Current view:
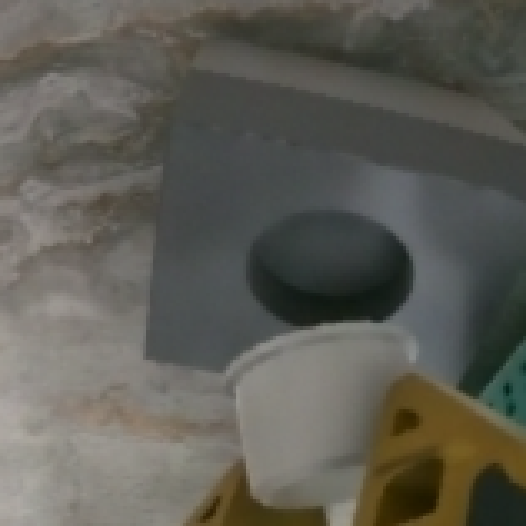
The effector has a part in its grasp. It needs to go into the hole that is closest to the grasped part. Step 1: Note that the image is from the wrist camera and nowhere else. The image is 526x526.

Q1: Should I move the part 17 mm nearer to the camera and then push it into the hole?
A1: No. That move goes the wrong way. Tilt the part's rear end 15 degrees to the left and 19 degrees nearer to the camera, pivoting on its leading end. Shift the part 17 mm further from the camera. Then push it straight in.

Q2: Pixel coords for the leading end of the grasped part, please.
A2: [320, 365]

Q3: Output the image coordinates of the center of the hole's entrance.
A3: [329, 276]

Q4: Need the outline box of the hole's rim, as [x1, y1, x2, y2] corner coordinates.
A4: [245, 209, 414, 333]

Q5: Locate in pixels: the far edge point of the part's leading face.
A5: [310, 398]

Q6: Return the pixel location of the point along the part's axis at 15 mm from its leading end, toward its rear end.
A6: [338, 450]

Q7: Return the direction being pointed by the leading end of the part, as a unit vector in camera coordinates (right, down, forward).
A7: [-0.20, -0.91, 0.36]

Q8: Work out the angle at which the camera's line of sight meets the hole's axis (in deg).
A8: 43

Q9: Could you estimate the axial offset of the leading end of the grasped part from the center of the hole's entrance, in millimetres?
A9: 39

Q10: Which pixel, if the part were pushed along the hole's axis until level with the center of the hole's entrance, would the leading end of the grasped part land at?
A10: [332, 216]
